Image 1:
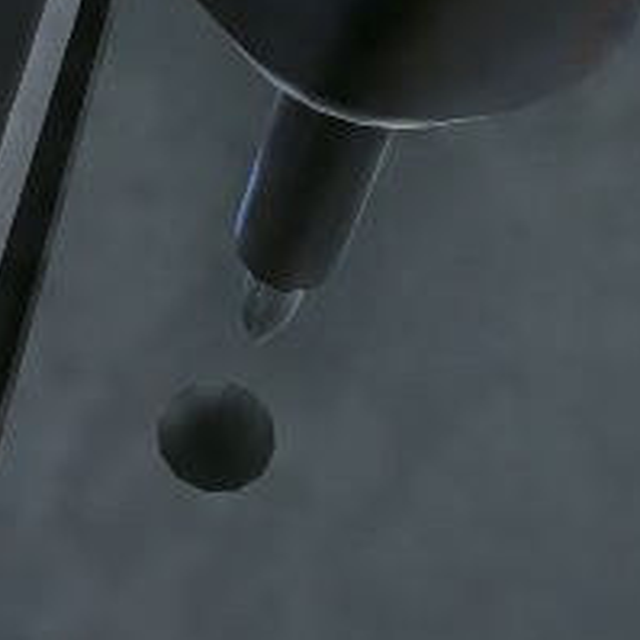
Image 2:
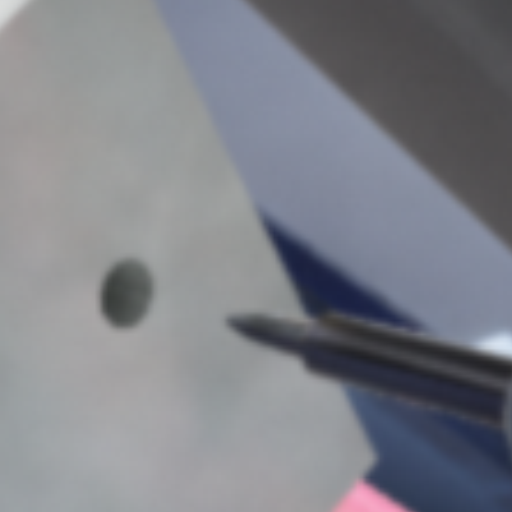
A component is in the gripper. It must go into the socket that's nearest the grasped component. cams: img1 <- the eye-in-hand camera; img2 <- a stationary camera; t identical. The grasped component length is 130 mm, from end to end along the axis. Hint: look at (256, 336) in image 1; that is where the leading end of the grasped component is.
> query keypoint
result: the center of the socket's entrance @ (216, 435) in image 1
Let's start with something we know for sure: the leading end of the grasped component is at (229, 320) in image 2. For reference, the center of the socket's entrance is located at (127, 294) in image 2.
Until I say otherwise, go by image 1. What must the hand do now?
It's lined up and straight, so slide it straight in.
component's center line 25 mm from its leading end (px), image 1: (350, 70)
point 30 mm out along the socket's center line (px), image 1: (321, 166)
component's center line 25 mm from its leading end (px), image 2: (485, 386)
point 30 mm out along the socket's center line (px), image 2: (400, 362)
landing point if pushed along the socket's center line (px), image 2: (127, 295)
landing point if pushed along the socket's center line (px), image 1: (218, 434)

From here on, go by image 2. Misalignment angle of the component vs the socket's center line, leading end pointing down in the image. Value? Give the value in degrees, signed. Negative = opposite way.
-0.3

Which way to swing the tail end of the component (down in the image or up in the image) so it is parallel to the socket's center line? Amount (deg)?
up, 0.3 deg
